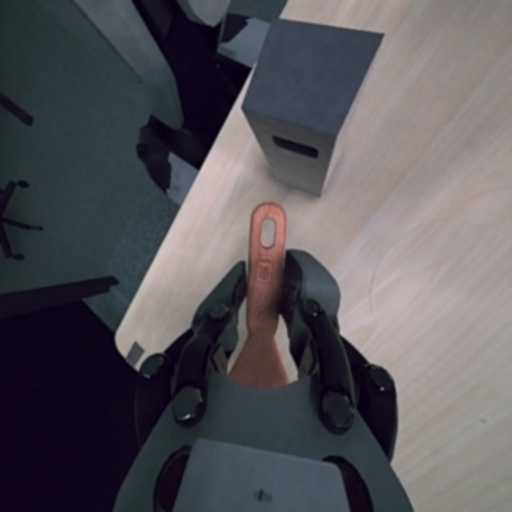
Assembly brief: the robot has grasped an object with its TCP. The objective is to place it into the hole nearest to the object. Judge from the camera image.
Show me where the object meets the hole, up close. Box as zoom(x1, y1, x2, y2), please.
zoom(200, 120, 450, 370)
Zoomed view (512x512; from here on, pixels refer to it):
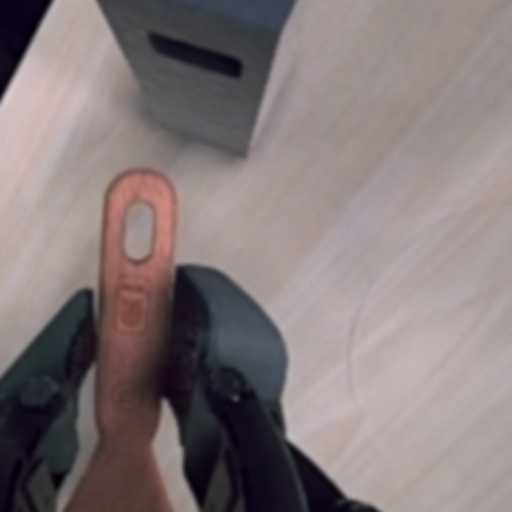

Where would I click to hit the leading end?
[142, 169]

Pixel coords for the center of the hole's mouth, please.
[194, 56]

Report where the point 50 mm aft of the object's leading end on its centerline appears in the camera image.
[132, 315]

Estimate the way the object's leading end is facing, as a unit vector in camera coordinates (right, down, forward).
[0.06, -0.98, -0.17]

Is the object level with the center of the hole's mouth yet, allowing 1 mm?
No

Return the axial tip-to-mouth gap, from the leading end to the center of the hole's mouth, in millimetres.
31.1 mm

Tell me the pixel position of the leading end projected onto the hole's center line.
[148, 165]

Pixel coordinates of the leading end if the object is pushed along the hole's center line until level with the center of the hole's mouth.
[182, 74]

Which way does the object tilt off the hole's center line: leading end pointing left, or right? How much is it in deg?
Left, 20°

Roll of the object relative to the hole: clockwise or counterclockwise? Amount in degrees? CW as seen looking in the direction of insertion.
Clockwise, 14°

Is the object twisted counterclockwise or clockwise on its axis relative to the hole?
Clockwise

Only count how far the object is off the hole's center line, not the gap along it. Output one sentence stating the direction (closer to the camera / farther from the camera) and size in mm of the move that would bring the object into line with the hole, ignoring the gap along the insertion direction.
Move it 15.2 mm closer to the camera.

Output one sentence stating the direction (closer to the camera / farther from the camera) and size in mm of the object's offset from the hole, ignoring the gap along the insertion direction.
The object is 15.2 mm farther from the camera.
